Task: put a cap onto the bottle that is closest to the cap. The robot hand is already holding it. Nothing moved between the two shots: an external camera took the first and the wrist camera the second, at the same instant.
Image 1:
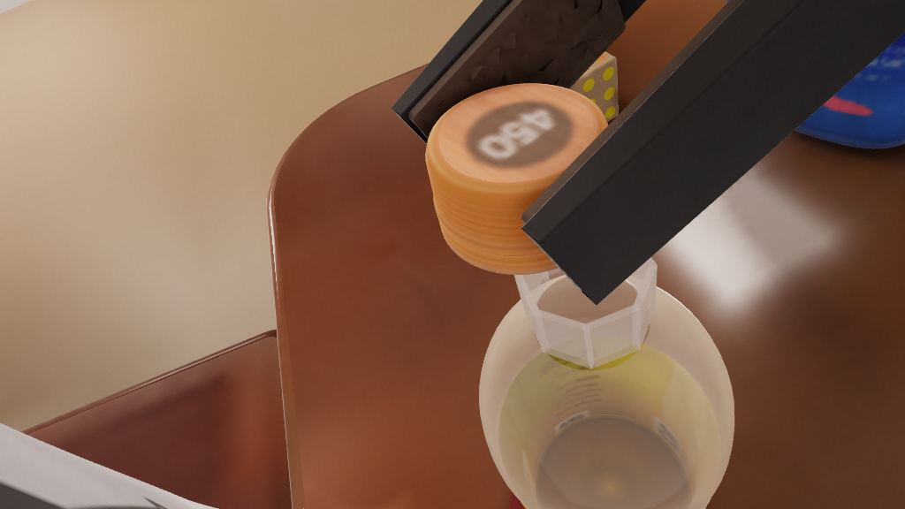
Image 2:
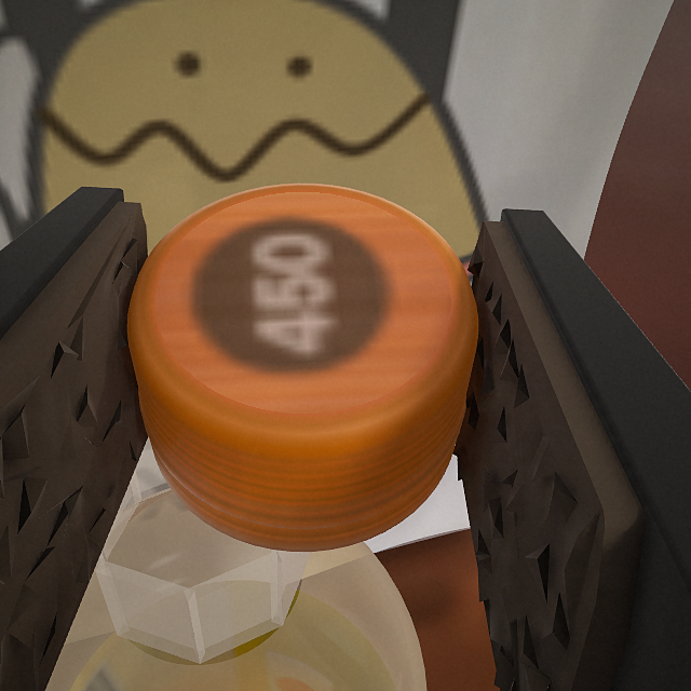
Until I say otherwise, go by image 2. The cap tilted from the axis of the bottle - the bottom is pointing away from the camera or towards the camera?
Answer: Away
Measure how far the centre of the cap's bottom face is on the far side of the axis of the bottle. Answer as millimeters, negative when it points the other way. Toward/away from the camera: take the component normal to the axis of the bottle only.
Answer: +2
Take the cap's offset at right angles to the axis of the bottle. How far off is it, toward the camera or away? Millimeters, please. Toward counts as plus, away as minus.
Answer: -2 mm
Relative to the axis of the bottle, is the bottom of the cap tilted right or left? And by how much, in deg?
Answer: Right, 1°
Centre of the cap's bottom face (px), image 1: (522, 211)
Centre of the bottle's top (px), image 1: (583, 270)
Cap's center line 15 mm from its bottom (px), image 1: (516, 148)
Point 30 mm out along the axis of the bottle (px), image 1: (568, 153)
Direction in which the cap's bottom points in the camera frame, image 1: [0.17, 0.65, 0.74]
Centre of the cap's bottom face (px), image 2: (304, 410)
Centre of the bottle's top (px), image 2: (193, 488)
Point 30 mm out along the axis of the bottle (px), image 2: (164, 288)
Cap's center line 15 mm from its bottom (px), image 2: (304, 318)
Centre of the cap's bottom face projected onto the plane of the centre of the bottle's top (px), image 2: (303, 468)
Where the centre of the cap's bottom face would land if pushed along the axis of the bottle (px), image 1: (530, 245)
